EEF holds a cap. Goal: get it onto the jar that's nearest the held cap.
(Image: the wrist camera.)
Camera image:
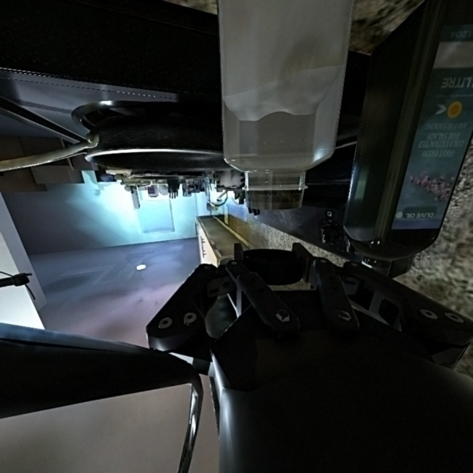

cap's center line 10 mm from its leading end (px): (270,264)
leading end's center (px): (270,253)
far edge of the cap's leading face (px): (270,248)
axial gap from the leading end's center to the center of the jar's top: 40.5 mm
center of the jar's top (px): (272,206)
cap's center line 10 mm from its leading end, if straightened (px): (269,263)

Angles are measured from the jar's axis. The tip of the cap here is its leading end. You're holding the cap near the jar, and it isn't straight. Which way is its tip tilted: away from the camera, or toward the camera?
away
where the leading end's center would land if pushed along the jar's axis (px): (272,208)
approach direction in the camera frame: [-0.02, -0.96, -0.29]

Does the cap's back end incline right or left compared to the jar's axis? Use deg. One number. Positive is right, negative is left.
1

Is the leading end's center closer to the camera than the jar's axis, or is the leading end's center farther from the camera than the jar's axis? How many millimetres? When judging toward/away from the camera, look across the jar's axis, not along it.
Hard to tell from this view: somewhere between 34.0 mm closer and 4.0 mm closer. A closer look or another angle would help.
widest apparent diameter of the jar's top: 55 px
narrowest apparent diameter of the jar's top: 7 px
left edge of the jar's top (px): (246,206)
